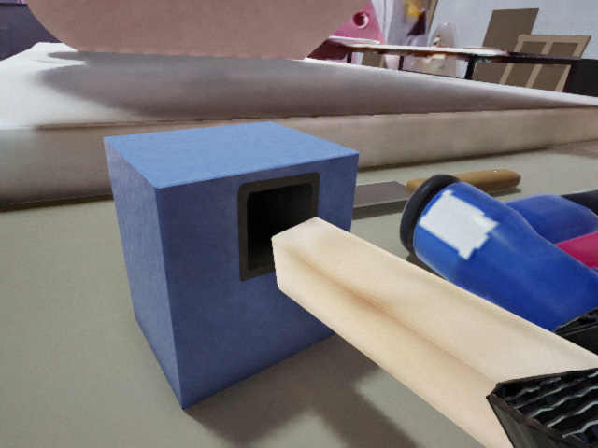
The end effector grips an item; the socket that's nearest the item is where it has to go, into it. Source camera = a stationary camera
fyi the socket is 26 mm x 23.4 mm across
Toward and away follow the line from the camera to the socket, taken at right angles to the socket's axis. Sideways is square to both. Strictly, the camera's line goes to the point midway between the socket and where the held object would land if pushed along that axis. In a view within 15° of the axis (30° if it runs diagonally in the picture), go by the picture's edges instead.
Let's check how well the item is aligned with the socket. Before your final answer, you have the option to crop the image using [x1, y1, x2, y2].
[140, 78, 510, 448]
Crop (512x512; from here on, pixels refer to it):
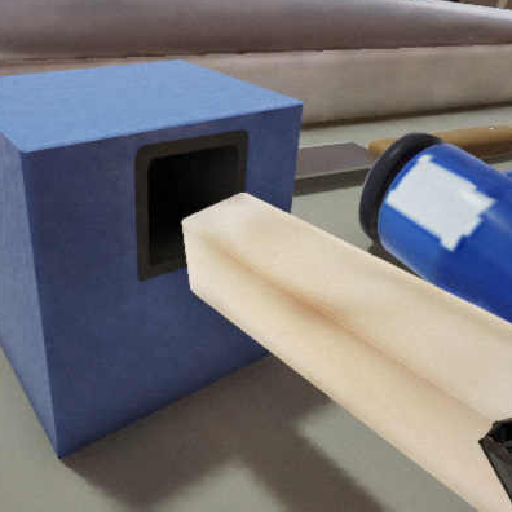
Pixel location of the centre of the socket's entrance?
[194, 204]
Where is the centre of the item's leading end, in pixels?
[215, 239]
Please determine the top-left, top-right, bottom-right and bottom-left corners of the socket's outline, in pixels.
[147, 159], [238, 141], [232, 240], [149, 268]
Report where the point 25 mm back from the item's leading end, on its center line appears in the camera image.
[298, 293]
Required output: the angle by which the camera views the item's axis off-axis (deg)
49
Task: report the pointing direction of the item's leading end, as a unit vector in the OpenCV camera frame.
[-0.63, -0.37, 0.68]
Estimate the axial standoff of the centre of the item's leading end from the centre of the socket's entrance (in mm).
6
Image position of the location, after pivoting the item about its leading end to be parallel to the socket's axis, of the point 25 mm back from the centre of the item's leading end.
[292, 295]
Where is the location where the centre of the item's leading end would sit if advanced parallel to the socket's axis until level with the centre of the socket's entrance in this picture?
[200, 227]
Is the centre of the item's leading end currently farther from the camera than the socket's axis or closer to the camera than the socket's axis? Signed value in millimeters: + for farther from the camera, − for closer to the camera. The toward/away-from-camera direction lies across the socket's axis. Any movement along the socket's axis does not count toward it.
6
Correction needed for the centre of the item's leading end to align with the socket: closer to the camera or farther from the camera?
Closer
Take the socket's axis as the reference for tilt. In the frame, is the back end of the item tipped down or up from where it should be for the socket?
up
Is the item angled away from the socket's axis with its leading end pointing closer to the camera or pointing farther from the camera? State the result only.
Closer
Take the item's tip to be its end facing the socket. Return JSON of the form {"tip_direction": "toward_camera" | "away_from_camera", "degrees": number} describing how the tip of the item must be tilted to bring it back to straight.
{"tip_direction": "away_from_camera", "degrees": 3}
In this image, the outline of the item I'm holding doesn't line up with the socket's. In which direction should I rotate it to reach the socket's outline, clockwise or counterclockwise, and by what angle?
Clockwise, 9°.
